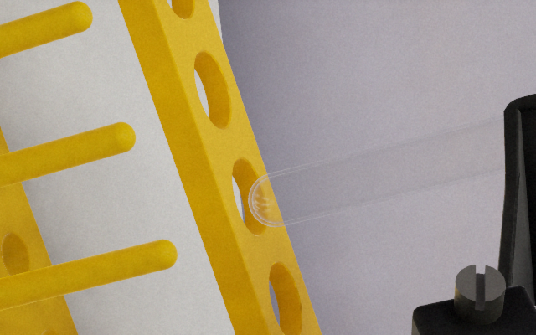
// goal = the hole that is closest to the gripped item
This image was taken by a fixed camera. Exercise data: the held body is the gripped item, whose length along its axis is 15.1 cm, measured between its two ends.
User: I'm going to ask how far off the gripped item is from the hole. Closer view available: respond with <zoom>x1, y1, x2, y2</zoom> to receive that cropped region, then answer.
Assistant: <zoom>180, 75, 440, 335</zoom>
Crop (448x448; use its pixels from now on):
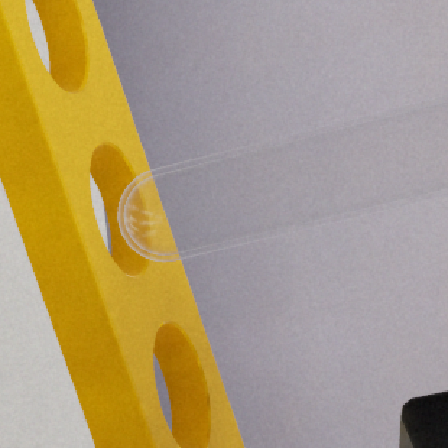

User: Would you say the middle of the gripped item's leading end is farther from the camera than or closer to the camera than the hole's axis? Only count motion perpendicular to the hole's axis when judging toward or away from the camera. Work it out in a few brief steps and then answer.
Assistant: Leading end at (122, 225), hole at (121, 209)
Gap along the axis ≈ 2.9 mm
Pushed straight in, it lands at (105, 229)
Its miss has a component of 19.7 px closer to the camera
Scale that way ≈ 2.3 px/mm
Offset = 19.7 / 2.3 = 8.6 mm
Answer: Closer

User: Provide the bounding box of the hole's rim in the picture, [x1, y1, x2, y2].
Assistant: [91, 143, 150, 275]

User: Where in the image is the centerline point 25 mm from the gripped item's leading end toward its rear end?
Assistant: (266, 189)

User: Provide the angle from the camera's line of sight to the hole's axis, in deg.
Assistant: 68

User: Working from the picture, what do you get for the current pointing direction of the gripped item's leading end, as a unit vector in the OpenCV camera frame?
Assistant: [-0.90, 0.23, 0.36]

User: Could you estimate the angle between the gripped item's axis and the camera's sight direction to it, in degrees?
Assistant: 68

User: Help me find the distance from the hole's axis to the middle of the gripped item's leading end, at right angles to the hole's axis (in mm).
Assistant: 8.9
